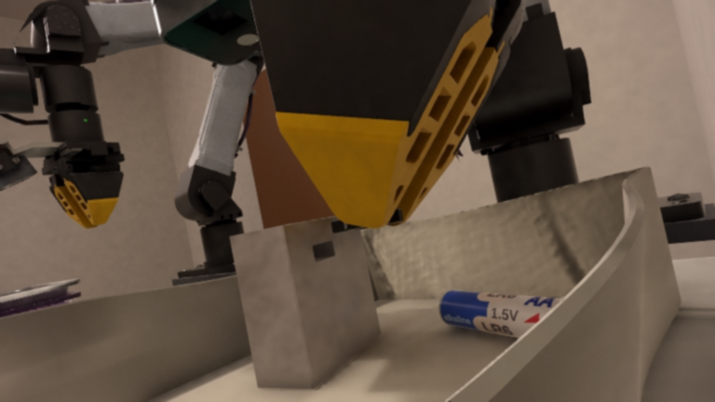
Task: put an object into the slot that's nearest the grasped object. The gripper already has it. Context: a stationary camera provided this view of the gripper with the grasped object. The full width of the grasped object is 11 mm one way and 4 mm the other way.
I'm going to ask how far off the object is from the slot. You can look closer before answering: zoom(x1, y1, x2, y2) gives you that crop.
zoom(260, 160, 430, 330)
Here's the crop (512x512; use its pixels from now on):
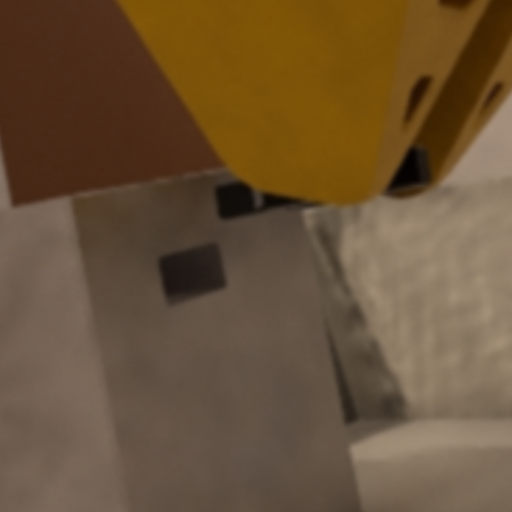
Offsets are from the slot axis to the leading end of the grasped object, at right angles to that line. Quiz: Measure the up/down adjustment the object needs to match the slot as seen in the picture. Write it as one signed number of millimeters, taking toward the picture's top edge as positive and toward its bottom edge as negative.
-7 mm
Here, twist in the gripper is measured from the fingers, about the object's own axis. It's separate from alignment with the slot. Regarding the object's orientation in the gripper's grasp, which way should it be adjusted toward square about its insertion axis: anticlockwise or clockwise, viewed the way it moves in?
Anticlockwise
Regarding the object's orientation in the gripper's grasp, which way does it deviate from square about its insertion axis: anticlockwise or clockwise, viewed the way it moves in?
Clockwise
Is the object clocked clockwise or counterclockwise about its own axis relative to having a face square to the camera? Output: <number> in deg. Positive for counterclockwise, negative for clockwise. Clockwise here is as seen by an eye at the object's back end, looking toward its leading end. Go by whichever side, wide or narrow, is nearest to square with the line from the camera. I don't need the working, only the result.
-5
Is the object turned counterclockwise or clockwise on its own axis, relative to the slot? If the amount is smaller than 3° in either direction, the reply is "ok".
Clockwise
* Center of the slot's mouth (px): (193, 273)
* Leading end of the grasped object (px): (223, 202)
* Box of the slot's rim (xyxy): [157, 241, 227, 307]
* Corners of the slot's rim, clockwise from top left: (157, 257), (218, 241), (227, 287), (167, 307)
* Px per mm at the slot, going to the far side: 5.0
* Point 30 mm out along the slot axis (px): (441, 232)
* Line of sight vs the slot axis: 56°
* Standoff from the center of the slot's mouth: 5 mm
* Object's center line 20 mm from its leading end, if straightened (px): (386, 170)
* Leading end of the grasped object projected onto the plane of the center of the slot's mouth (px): (185, 209)
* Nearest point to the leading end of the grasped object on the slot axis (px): (232, 266)
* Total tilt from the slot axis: 1°
